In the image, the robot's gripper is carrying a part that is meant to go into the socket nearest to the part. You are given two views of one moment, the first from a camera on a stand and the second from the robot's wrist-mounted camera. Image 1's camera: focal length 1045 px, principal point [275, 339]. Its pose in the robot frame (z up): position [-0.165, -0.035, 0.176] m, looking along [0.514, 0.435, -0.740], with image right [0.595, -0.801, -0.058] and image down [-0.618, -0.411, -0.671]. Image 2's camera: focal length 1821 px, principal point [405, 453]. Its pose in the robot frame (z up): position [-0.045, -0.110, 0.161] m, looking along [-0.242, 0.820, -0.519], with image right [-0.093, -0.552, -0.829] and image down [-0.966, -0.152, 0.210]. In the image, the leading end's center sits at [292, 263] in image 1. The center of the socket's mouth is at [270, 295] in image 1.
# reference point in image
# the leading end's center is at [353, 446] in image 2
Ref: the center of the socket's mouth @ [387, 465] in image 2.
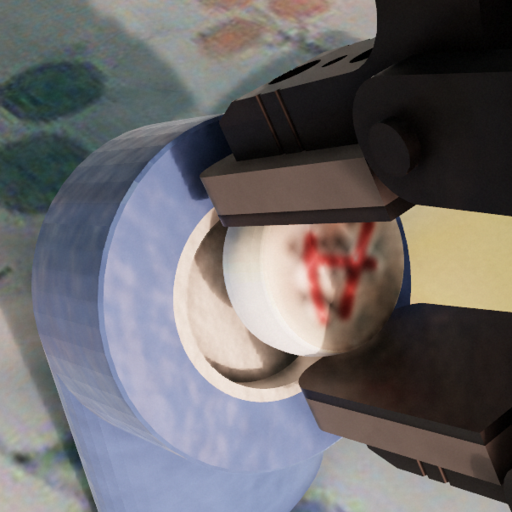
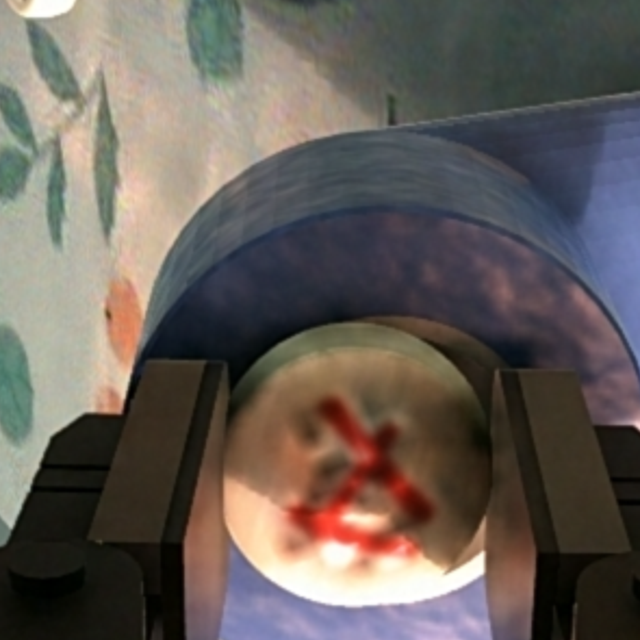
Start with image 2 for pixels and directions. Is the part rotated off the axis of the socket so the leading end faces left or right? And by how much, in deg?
0 degrees
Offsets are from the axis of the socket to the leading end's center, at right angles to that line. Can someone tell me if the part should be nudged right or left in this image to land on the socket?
It should be nudged right.
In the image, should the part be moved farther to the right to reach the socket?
Yes
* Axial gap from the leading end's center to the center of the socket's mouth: 0.003 m
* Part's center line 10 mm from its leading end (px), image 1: [340, 261]
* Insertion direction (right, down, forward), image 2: [-0.05, -0.42, 0.91]
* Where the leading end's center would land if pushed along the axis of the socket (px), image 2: [352, 432]
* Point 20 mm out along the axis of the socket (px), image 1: [356, 307]
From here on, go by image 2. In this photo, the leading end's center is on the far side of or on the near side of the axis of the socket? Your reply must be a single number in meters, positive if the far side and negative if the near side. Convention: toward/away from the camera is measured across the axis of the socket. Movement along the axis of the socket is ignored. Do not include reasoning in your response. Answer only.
-0.004
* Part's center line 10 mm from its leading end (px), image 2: [353, 482]
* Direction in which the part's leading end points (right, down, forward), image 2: [-0.03, -0.31, 0.95]
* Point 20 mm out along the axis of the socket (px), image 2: [396, 566]
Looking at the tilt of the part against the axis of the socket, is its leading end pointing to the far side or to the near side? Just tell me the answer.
Far side
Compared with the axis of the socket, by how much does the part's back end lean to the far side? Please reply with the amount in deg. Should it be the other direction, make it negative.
-7
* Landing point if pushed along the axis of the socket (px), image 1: [279, 261]
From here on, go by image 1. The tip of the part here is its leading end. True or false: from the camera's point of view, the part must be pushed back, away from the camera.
False
